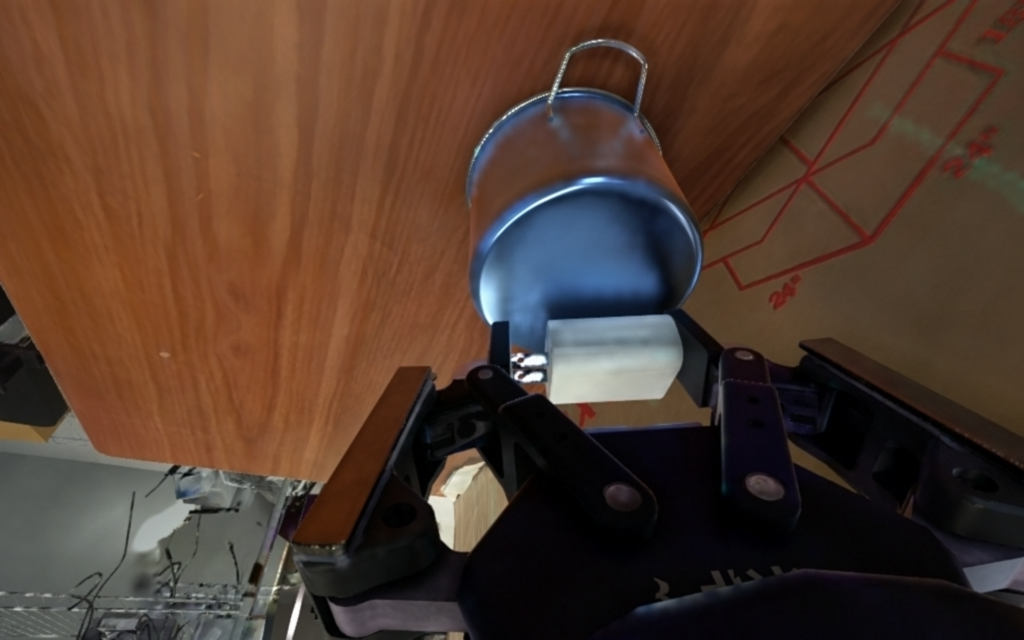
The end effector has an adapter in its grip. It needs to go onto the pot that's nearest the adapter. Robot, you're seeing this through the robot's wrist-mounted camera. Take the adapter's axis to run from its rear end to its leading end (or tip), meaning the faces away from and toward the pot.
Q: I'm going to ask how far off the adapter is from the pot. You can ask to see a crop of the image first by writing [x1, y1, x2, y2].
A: [440, 90, 840, 490]
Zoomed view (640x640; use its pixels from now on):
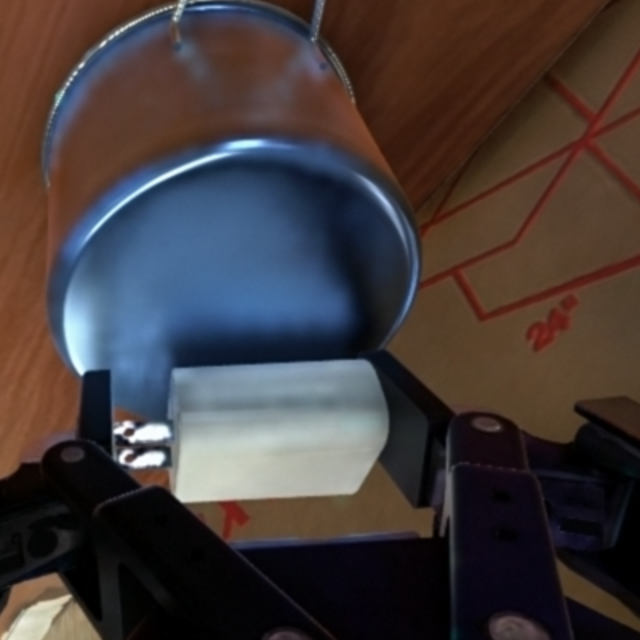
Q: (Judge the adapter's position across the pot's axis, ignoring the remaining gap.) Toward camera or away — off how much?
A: 26.7 mm away from the camera.
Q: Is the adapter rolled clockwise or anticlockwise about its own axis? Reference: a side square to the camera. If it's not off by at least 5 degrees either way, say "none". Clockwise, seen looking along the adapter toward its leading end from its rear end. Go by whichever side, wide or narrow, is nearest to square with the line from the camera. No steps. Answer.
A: clockwise
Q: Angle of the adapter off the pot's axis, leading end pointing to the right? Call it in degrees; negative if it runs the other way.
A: 1.8
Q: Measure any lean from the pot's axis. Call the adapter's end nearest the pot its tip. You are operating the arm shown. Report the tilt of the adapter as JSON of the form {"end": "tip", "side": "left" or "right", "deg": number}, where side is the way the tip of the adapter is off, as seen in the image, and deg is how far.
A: {"end": "tip", "side": "right", "deg": 1.8}
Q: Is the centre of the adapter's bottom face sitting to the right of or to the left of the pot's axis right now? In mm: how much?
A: right, 0.5 mm
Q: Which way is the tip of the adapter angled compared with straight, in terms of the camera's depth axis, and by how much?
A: Toward the camera, 6.1°
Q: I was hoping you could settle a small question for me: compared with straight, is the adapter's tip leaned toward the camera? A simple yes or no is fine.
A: Yes
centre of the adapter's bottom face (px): (258, 395)
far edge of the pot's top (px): (263, 423)
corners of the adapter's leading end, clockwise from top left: (171, 363), (364, 354), (333, 422), (166, 430)
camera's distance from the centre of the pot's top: 16.1 cm
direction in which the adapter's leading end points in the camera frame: [-0.04, -0.80, 0.60]
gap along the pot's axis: 3.1 mm
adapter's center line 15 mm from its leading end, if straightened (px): (269, 441)
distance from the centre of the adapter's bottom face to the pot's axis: 26.7 mm
